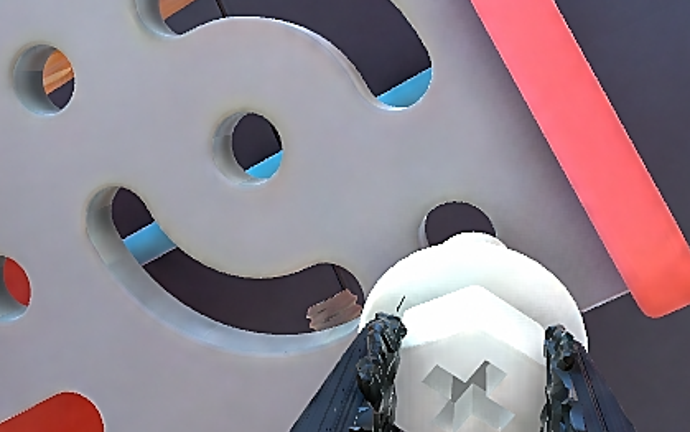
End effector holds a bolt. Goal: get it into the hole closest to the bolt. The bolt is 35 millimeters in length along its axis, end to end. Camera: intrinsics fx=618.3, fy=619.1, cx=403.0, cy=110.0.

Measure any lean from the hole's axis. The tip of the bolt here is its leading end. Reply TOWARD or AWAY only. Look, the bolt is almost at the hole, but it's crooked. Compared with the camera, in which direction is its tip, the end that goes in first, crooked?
TOWARD
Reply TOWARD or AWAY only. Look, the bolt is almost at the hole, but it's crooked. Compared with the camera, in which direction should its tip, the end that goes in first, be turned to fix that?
AWAY
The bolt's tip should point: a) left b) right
b
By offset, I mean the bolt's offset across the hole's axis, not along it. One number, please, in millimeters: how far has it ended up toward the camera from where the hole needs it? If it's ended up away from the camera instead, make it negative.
-1.2 mm
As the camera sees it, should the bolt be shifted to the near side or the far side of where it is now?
the near side
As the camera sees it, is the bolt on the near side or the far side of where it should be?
the far side
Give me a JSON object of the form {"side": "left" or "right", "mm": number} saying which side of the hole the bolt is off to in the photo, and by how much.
{"side": "right", "mm": 4.6}
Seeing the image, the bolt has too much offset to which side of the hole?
The right
